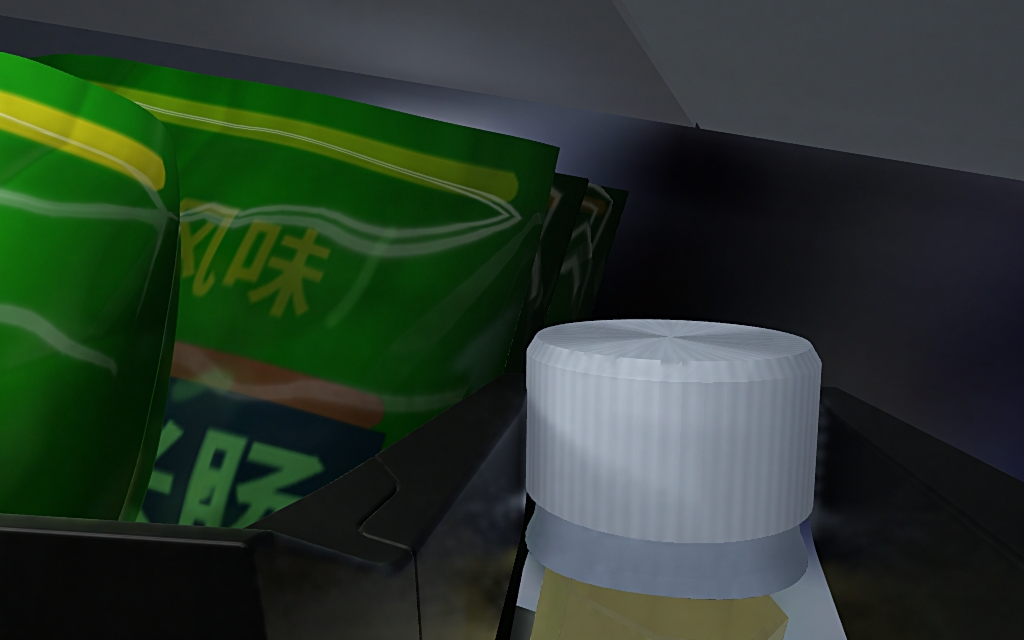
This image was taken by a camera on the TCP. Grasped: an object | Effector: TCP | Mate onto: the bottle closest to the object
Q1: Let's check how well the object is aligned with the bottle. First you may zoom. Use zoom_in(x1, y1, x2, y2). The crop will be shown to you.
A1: zoom_in(460, 170, 930, 640)
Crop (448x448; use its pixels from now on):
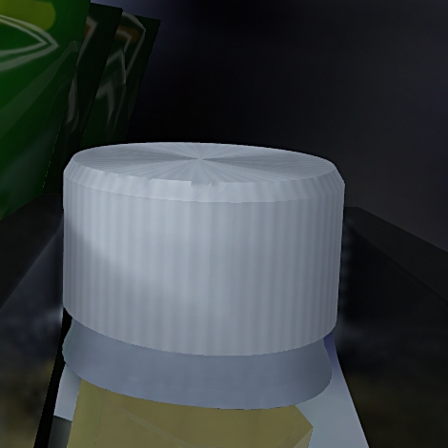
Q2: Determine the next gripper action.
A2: Tilt the object's upper end 10.6 deg right, pivoting on its lower end. Shift the object 2 mm right and 2 mm toward the camera. Then guide it straight on.
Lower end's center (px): (193, 345)
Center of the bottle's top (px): (195, 391)
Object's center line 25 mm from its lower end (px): (199, 168)
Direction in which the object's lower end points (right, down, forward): [-0.01, 0.99, 0.13]
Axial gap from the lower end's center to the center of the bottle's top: 5 mm
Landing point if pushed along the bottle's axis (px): (184, 381)
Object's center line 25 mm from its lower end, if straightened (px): (234, 173)
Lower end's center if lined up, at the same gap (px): (204, 355)
